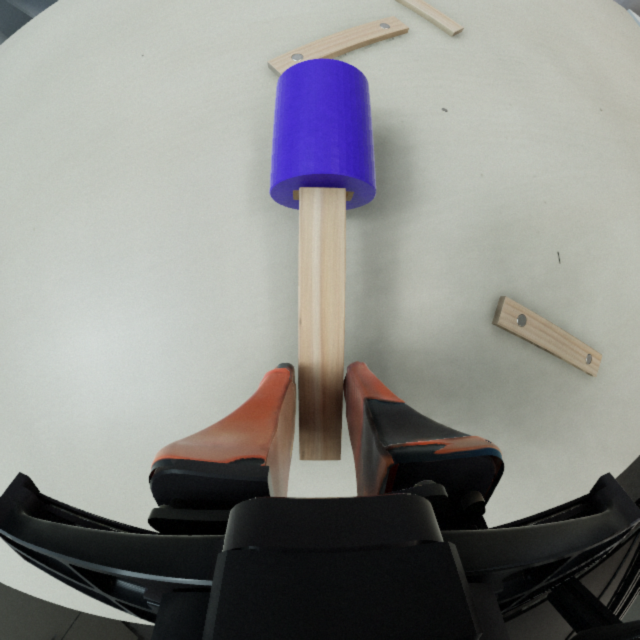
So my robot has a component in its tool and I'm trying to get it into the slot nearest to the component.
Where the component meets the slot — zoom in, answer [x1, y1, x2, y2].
[240, 150, 460, 370]
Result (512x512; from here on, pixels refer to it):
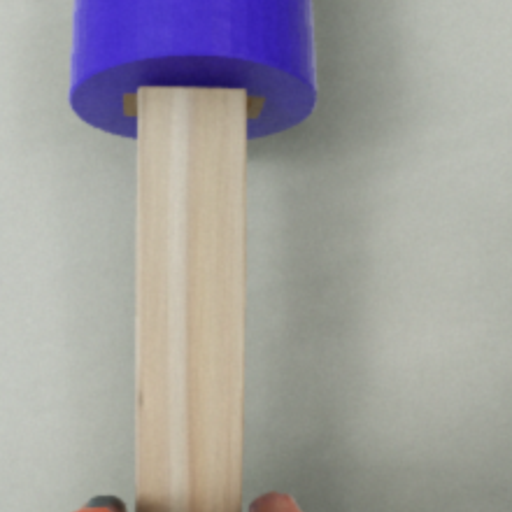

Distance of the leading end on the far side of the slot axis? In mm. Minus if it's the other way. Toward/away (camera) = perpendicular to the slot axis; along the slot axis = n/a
-8.0

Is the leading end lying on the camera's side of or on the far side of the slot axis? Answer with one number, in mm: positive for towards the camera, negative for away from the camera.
+8.0

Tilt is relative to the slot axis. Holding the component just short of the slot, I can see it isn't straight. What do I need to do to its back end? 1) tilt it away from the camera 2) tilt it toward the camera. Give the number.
2

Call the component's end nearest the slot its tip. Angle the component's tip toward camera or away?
away

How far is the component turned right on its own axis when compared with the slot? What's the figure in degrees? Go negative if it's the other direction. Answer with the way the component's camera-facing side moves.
-3

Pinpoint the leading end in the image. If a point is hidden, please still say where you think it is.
[192, 91]

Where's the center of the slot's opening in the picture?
[192, 106]

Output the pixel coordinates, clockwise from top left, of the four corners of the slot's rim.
[135, 95], [253, 98], [246, 116], [136, 114]

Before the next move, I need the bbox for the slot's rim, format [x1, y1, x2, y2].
[135, 95, 253, 116]

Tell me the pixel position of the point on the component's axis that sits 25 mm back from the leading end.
[190, 243]

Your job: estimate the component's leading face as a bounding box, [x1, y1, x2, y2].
[138, 85, 246, 97]

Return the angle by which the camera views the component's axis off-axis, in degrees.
73

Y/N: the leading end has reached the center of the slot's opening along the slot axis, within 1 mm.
Yes

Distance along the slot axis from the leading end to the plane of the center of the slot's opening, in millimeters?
0.5 mm

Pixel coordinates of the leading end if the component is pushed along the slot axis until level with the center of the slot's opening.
[192, 88]
